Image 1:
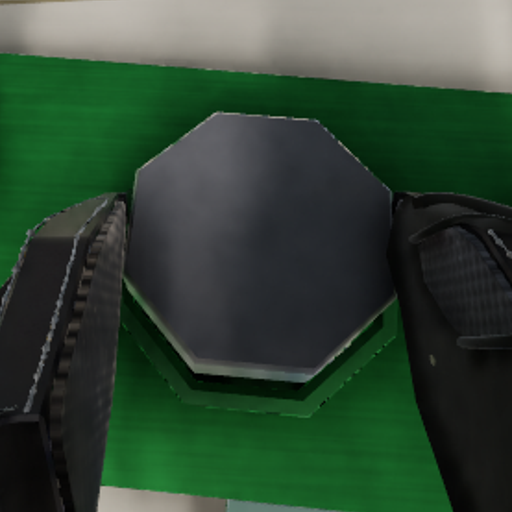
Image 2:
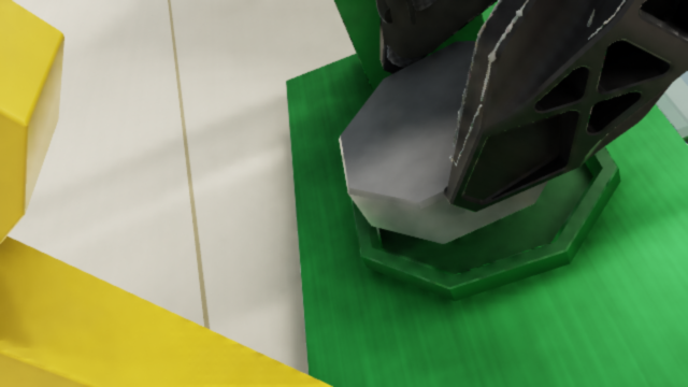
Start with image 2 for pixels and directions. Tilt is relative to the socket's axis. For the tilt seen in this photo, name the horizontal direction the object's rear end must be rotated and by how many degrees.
Right, 7°
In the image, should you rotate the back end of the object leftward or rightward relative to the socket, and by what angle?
Rightward, 7°
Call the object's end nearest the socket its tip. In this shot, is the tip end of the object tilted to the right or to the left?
It's tilted to the right.
